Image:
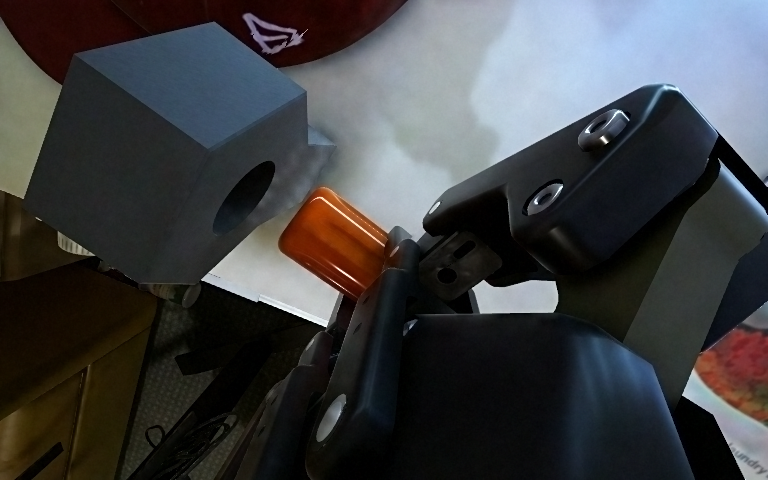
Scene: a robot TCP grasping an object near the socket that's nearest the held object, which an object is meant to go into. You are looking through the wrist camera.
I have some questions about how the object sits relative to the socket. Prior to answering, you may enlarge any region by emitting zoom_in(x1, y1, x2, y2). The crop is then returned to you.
zoom_in(130, 90, 400, 360)
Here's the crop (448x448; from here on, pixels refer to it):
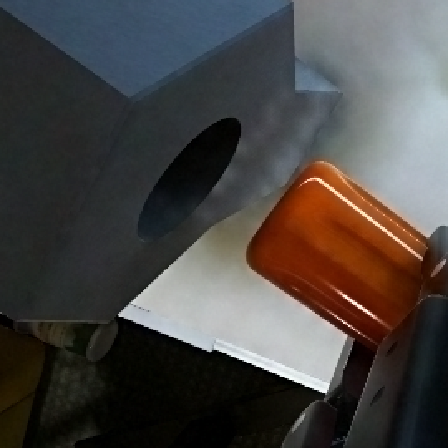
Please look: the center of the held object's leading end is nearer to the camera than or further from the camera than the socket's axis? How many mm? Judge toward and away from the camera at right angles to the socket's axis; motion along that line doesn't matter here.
Further, 9.1 mm
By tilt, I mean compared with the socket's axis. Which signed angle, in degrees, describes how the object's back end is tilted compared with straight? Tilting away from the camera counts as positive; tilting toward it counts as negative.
+7°
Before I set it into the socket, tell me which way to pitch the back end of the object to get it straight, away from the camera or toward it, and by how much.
Toward the camera by 7°
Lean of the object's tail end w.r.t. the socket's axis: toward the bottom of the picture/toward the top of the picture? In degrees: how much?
0 degrees
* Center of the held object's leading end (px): (277, 206)
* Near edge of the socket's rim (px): (168, 166)
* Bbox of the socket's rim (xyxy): [137, 117, 240, 241]
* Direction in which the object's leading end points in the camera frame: [-0.78, -0.59, -0.21]
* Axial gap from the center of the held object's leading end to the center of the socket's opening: 15.9 mm
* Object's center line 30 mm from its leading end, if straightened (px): (381, 280)
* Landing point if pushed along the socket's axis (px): (220, 165)
